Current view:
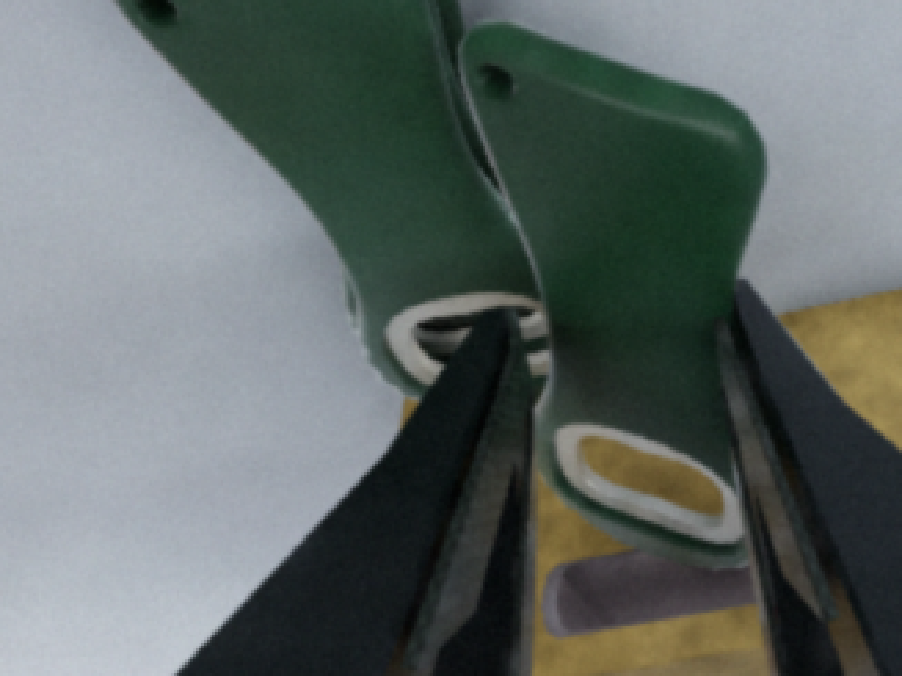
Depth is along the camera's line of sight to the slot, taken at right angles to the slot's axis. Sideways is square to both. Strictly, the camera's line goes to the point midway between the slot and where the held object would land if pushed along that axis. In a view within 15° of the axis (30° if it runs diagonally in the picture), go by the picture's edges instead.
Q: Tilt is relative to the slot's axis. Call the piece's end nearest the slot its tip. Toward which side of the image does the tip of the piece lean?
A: Left
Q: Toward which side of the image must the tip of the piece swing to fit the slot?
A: Right
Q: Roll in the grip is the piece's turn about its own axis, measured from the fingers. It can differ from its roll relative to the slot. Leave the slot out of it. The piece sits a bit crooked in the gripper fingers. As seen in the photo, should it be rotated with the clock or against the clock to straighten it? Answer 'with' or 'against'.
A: against
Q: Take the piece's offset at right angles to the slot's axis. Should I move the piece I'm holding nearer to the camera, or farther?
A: I should move it nearer.
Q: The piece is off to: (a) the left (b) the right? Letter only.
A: a
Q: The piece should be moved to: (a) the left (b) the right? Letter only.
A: b
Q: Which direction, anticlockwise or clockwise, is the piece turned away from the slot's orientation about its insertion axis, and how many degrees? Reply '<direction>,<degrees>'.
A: clockwise,25
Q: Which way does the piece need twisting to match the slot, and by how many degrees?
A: Counterclockwise, 25°
